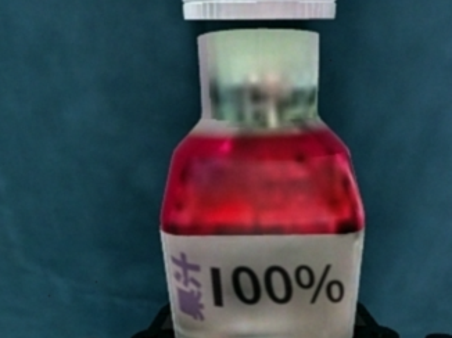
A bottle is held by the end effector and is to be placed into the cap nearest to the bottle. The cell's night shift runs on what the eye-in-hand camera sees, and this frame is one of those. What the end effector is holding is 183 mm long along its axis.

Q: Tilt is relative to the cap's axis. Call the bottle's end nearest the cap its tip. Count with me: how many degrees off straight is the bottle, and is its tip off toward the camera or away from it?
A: 7 degrees, away from the camera.

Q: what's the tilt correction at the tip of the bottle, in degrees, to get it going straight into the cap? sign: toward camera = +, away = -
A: +7°
